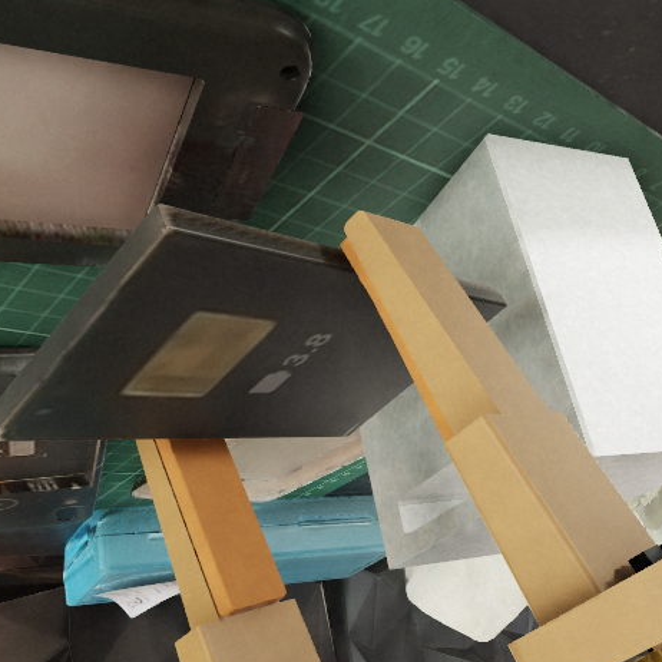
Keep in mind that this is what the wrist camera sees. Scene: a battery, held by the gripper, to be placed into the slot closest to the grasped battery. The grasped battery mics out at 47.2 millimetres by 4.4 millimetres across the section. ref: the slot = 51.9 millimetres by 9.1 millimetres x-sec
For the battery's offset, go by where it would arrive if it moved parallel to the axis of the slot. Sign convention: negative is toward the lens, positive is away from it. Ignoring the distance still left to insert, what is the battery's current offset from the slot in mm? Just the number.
-16
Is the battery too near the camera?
Yes
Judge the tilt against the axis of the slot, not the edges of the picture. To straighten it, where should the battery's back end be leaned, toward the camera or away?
It should be leaned away from the camera.
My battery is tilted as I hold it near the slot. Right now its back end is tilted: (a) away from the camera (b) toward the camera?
b
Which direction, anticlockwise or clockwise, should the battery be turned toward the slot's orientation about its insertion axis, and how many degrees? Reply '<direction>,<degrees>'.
clockwise,9
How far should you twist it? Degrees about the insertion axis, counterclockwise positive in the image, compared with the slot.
-9
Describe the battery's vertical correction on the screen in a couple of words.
Move it down
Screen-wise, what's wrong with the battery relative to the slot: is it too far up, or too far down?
It's too far up on the screen.
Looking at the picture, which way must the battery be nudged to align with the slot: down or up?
Down
